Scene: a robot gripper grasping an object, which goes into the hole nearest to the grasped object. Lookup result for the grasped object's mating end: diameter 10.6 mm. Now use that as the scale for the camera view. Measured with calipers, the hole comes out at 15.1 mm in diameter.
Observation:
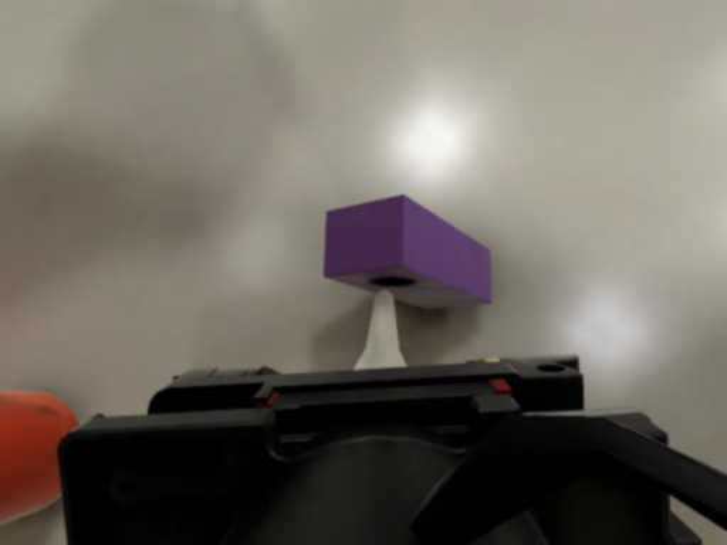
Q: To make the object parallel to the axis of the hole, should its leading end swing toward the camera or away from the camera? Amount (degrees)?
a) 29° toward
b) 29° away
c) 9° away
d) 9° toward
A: d
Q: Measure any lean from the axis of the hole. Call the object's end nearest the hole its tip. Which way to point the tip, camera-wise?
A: Toward the camera.
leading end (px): (384, 291)
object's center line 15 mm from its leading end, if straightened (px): (384, 331)
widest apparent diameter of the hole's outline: 40 px
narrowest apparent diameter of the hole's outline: 8 px
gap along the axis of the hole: 3.6 mm
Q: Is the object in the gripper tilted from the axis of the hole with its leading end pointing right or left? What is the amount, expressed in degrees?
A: 1° right
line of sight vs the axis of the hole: 78°
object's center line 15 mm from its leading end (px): (383, 329)
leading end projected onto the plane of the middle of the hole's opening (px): (384, 281)
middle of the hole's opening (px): (393, 281)
